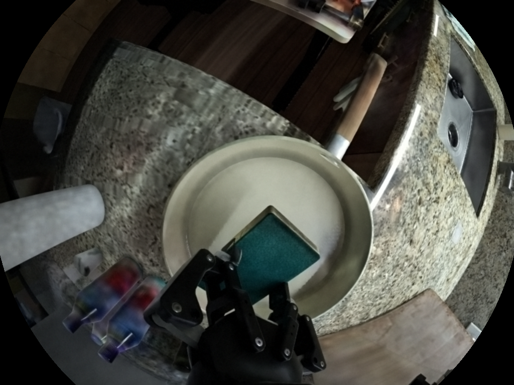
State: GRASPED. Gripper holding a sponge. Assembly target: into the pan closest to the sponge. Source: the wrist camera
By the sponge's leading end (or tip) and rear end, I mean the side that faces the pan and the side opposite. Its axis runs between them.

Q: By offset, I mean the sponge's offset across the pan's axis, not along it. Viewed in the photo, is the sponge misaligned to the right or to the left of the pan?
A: Left
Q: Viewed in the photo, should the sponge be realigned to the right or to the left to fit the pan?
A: Right
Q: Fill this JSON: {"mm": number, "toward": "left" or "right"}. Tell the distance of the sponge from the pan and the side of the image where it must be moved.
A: {"mm": 14.6, "toward": "right"}
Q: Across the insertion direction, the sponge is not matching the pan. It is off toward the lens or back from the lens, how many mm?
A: Toward the lens, 14.4 mm.
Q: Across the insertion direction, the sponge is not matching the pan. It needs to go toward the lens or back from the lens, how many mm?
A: Back from the lens, 14.4 mm.
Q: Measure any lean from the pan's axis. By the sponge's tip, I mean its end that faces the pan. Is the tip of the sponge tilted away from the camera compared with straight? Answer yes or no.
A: no
